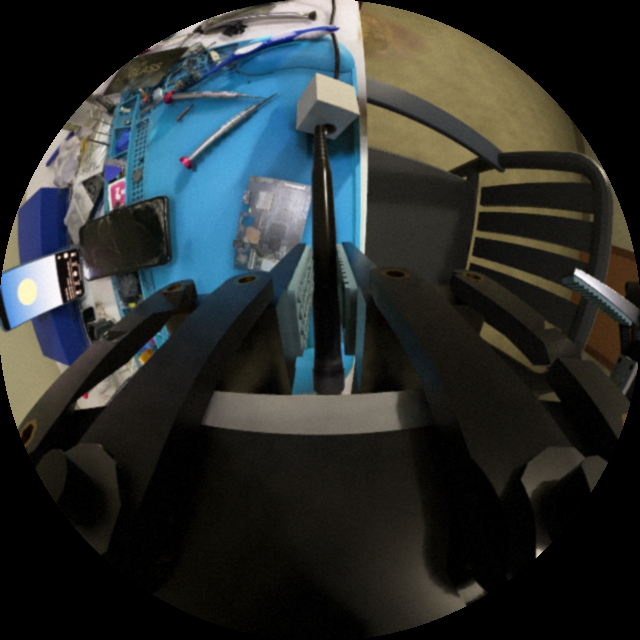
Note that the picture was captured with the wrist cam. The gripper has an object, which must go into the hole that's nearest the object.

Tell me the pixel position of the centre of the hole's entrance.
(327, 129)

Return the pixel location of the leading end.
(319, 126)

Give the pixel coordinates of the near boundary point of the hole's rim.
(327, 124)

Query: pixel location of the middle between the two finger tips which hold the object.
(325, 266)

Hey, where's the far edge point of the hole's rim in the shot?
(328, 133)

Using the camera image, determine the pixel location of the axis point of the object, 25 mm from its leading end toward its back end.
(320, 151)

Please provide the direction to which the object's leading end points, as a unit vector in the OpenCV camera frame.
[-0.03, -1.00, -0.03]

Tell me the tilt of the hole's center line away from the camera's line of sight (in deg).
47

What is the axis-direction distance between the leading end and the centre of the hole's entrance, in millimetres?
3.5

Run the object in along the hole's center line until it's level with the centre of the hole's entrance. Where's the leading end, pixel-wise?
(318, 123)

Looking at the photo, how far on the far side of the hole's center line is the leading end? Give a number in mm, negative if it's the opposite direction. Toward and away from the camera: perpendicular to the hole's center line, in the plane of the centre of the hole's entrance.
-6.5

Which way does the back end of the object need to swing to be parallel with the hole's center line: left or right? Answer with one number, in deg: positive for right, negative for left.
-1

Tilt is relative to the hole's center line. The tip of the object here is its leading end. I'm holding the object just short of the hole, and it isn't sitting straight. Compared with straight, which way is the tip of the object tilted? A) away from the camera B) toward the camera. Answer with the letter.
A

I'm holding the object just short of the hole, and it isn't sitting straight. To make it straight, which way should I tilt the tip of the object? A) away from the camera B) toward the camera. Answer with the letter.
B

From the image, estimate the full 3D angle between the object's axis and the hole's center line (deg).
4
